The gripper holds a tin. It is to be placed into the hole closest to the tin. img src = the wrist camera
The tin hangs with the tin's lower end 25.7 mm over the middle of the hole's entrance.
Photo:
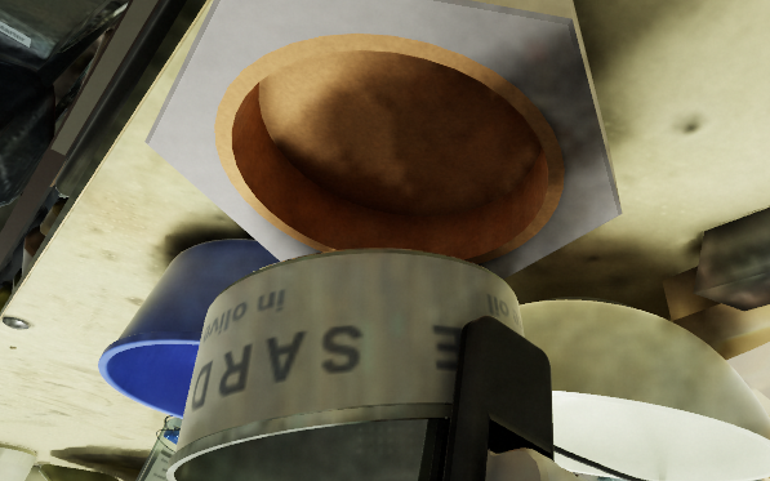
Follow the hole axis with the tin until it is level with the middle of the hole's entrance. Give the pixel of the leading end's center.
(387, 242)
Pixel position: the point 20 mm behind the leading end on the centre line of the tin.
(370, 396)
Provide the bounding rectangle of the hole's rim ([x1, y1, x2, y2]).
[231, 51, 548, 264]
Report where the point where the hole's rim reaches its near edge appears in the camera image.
(417, 55)
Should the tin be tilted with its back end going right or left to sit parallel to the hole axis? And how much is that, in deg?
10 deg left
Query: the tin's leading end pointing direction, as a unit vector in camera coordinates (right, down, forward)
[-0.11, -0.77, 0.63]
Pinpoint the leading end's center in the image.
(371, 319)
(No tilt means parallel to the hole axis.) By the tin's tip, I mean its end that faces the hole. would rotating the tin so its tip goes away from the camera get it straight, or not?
yes
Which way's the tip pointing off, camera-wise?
Toward the camera.
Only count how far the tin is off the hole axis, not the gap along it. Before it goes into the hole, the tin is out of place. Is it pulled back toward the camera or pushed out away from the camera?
Pushed out
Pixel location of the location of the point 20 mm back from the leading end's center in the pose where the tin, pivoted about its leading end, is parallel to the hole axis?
(355, 395)
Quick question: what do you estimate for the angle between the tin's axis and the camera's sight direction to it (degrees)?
68
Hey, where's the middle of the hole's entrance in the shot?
(392, 180)
